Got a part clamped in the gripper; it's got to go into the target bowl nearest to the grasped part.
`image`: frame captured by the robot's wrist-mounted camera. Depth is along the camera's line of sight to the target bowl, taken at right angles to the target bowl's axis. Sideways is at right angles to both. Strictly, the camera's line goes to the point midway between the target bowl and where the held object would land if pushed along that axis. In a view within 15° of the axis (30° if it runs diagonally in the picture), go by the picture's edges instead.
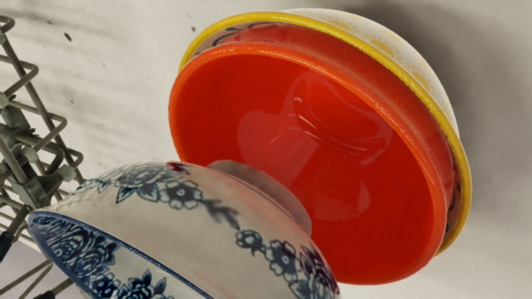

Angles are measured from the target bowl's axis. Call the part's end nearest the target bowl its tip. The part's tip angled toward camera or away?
toward
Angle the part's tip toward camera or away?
away
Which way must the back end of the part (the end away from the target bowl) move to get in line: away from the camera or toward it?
Toward it
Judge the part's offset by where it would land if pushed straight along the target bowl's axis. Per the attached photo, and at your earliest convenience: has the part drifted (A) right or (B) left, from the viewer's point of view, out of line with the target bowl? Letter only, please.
B
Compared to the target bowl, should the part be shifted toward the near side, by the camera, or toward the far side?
Toward the near side, 17 mm.
